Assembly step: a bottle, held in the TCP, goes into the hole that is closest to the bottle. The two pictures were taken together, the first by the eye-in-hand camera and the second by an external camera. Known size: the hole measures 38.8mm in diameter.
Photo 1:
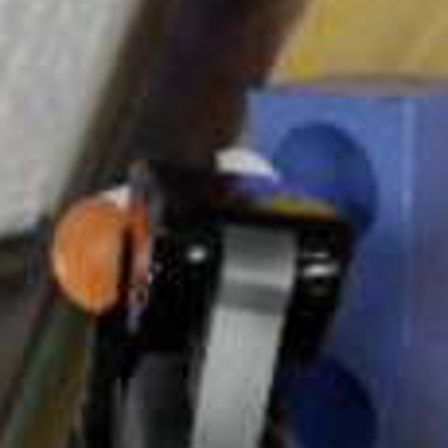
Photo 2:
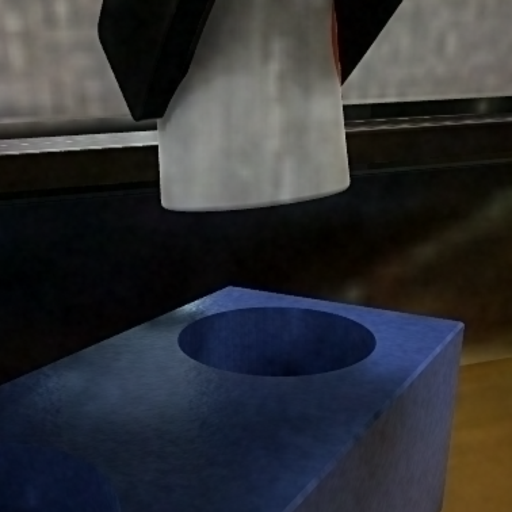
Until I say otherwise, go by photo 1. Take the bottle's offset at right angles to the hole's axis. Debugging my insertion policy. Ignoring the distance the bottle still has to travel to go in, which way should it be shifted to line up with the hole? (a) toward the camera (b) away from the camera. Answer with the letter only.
a
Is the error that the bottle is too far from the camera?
Yes
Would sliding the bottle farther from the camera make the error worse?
Yes
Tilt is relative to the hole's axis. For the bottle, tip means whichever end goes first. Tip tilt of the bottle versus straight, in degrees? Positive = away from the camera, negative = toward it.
-4°
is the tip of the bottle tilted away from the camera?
no
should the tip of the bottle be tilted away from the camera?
yes
